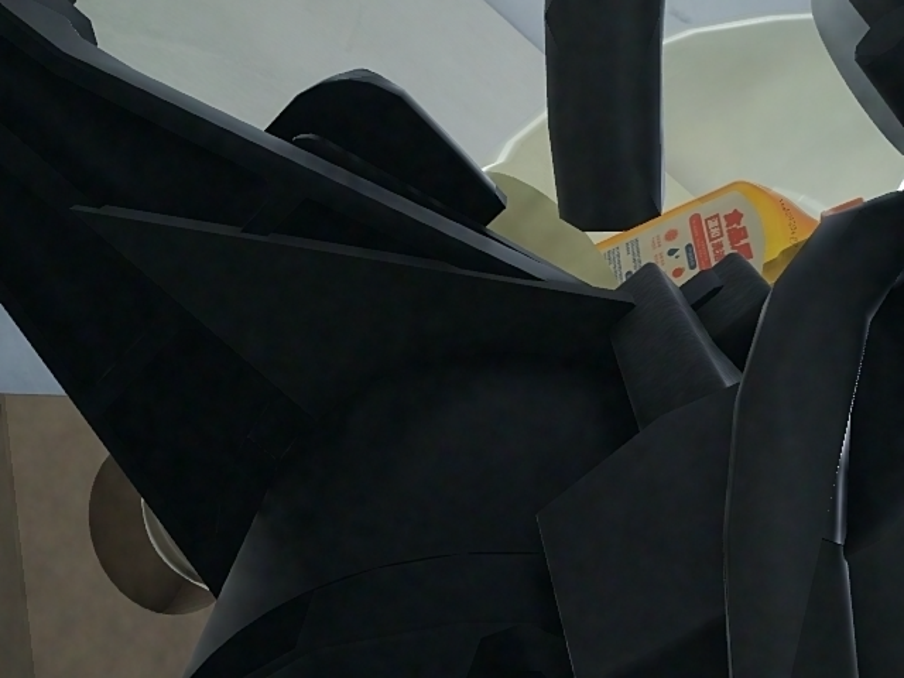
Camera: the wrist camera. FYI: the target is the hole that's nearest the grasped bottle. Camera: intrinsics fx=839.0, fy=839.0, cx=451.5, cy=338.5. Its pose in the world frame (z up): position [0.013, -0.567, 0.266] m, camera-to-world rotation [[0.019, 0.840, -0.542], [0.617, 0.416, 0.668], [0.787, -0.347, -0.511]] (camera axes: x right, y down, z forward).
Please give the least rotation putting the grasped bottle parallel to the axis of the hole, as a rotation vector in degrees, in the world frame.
[-12, 0, 0]

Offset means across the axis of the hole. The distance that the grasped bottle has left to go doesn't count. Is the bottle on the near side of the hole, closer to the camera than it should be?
No

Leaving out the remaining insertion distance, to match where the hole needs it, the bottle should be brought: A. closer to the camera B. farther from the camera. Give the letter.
A

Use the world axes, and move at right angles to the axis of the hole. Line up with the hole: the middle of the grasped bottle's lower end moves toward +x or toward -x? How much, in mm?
+x, 0.4 mm

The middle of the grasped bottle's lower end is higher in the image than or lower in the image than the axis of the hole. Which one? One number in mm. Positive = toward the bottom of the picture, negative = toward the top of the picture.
+2.1

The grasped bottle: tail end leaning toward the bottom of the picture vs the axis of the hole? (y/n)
No

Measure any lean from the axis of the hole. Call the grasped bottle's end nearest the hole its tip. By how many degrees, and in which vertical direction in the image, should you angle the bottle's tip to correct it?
6.9° up

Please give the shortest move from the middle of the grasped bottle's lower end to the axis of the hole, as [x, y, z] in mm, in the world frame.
[0.4, -4.4, 0.0]

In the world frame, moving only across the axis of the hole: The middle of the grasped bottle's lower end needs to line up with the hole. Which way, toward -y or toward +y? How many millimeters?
-y, 4.4 mm

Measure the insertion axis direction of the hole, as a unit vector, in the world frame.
[0.00, 0.00, -1.00]

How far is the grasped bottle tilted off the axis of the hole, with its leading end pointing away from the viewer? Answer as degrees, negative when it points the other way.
+9.9

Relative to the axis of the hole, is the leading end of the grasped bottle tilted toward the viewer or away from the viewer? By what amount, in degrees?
Away, 9.9°
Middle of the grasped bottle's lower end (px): x=216, y=510
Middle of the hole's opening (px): x=174, y=518
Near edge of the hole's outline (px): x=94, y=549
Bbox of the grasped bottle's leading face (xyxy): [140, 439, 283, 588]
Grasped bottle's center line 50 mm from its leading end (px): x=305, y=452
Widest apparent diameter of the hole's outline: 187 px
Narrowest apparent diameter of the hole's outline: 156 px
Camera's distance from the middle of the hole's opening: 27.1 cm
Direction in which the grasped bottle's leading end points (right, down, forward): [-0.64, 0.43, 0.63]
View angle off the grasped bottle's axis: 31.5°

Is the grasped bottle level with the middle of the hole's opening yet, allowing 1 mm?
No
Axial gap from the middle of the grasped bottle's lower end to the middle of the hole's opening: 13.7 mm
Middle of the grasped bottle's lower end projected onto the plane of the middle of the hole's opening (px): x=187, y=521
